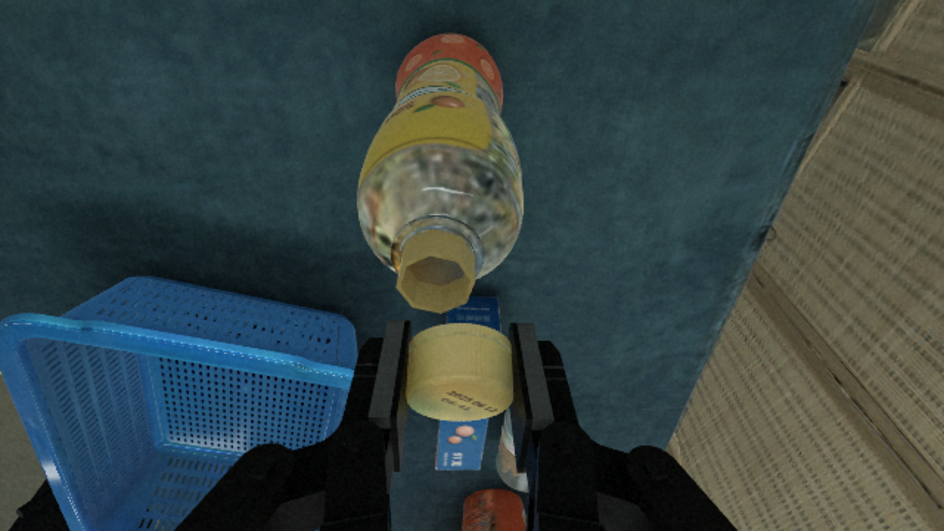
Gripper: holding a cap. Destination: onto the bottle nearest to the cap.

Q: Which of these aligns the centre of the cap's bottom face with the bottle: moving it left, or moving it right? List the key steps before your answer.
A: Leading end at (460, 349), bottle at (435, 284)
Gap along the axis ≈ 19.1 mm
Pushed straight on, it lands at (460, 306)
Its miss has a component of 25.8 px right
Scale that way ≈ 3.08 px/mm
Offset = 25.8 / 3.08 = 8.4 mm
=> Left

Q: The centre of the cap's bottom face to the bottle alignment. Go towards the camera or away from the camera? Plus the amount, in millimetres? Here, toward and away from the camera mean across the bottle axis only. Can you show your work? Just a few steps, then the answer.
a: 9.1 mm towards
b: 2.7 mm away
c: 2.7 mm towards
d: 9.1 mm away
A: Leading end at (460, 349), bottle at (435, 284)
Gap along the axis ≈ 19.1 mm
Pushed straight on, it lands at (460, 306)
Its miss has a component of 21.1 px away from the camera
Scale that way ≈ 2.33 px/mm
Offset = 21.1 / 2.33 = 9.1 mm
=> a

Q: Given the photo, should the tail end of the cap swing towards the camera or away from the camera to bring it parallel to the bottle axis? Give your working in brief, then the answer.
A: Leading end at (460, 349)
10 mm back along its center line: (460, 380)
If it were straight, that would be at (460, 375)
The difference has a component of 5.8 px away from the camera
At about 2.3 px/mm, that's 5.8 / 2.3 = 2.5 mm
Its tail end leans asin(2.5 / 10) = 14° that way, so its leading end points towards the camera
=> Towards

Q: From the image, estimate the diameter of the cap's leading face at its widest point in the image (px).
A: 103 px

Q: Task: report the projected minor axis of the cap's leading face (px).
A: 49 px
